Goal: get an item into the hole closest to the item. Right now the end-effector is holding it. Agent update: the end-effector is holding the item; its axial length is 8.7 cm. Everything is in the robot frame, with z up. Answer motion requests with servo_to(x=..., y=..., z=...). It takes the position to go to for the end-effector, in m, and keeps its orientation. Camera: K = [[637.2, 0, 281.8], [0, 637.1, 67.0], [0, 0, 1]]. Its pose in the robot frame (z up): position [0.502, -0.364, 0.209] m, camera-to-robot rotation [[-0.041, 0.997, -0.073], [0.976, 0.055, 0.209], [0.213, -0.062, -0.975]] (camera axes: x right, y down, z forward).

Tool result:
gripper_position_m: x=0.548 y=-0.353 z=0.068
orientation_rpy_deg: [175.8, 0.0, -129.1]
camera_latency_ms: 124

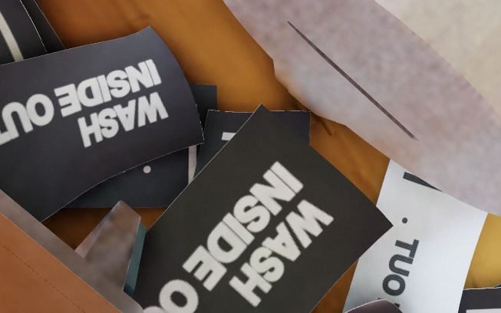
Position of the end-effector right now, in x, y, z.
x=0.548 y=-0.353 z=0.068
